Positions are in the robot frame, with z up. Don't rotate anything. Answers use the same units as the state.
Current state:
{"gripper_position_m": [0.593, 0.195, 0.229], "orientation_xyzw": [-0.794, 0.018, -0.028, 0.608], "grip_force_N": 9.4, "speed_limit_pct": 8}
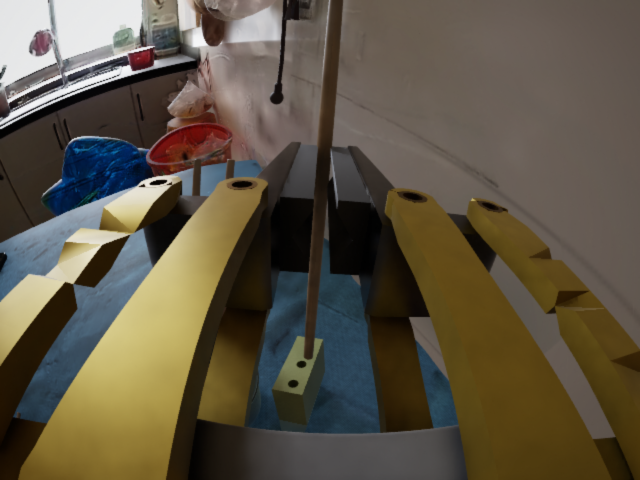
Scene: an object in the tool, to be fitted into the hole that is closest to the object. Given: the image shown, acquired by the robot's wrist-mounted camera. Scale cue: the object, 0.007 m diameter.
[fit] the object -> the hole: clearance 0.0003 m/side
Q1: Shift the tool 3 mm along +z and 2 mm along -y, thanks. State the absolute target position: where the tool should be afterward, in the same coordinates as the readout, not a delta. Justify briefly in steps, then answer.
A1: Now at [0.593, 0.195, 0.229]
Move by [0.000, -0.002, 0.003]
x: 0.593 + 0.000 = 0.593
y: 0.195 - 0.002 = 0.193
z: 0.229 + 0.003 = 0.232
Answer: [0.593, 0.193, 0.232]
